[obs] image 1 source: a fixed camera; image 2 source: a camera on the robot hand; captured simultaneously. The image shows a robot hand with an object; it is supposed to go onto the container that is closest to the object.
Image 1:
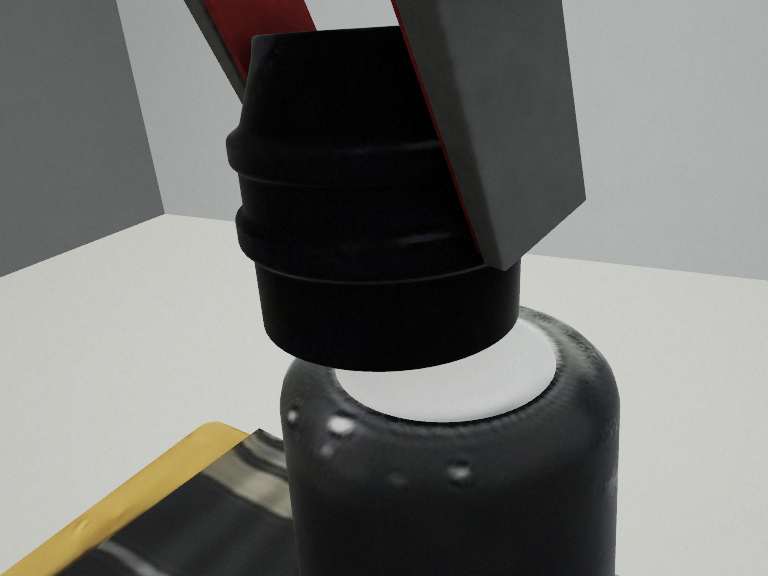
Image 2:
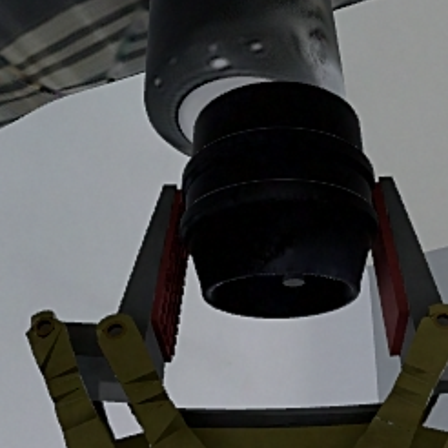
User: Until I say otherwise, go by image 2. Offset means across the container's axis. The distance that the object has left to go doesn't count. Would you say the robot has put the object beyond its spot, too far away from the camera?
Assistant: No
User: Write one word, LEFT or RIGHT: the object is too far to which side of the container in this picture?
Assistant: RIGHT
